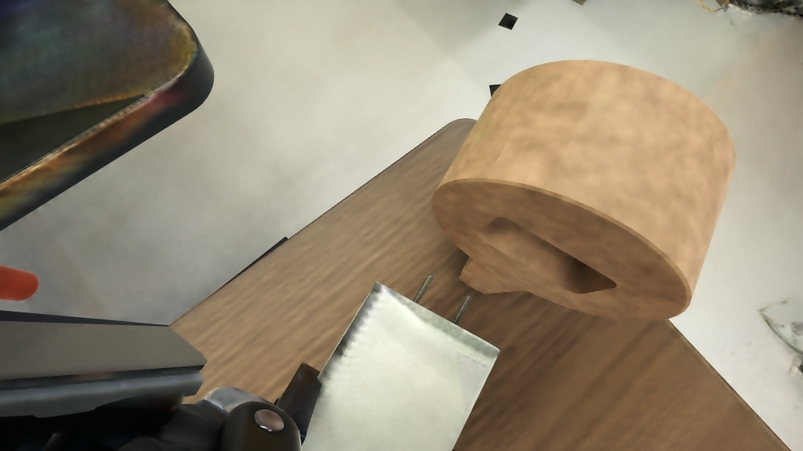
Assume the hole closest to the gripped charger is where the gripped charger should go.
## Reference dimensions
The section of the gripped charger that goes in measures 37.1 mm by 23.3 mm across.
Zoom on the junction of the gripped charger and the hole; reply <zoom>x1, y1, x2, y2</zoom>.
<zoom>230, 1, 680, 451</zoom>
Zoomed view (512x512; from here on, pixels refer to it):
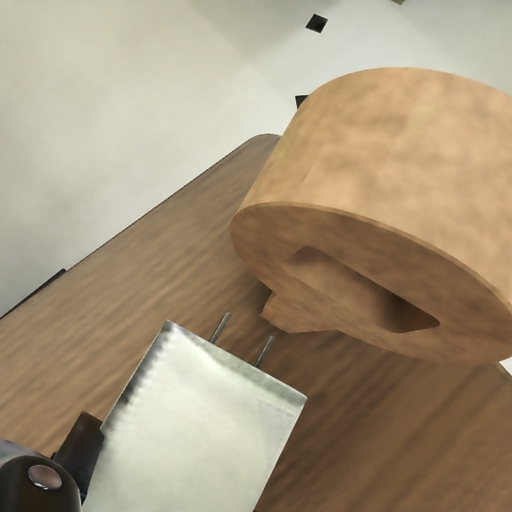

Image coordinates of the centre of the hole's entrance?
(354, 292)

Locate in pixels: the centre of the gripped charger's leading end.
(249, 324)

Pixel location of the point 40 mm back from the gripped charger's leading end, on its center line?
(167, 474)

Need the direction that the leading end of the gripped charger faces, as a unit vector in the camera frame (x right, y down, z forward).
[0.50, -0.84, 0.21]

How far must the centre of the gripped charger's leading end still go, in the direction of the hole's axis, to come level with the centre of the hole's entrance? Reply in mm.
21.1 mm

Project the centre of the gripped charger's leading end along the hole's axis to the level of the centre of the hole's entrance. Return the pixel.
(286, 255)

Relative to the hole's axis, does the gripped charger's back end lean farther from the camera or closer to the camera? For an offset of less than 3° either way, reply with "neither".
farther

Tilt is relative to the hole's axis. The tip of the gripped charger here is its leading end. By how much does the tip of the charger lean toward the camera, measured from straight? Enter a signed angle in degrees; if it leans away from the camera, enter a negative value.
4°

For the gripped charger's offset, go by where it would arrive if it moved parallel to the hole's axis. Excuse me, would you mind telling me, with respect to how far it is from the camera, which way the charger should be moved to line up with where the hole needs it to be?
Farther from the camera

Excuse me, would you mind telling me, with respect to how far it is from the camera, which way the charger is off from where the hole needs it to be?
Too near the camera

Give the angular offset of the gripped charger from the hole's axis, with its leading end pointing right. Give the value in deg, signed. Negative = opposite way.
1

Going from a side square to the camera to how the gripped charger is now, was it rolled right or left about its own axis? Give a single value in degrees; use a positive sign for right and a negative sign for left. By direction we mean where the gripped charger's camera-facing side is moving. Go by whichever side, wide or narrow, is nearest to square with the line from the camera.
7

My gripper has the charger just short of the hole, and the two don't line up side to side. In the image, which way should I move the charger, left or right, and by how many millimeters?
Right, 19.5 mm

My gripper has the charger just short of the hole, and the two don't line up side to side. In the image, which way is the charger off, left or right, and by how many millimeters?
Left, 19.5 mm

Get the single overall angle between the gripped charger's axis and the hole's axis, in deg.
5°
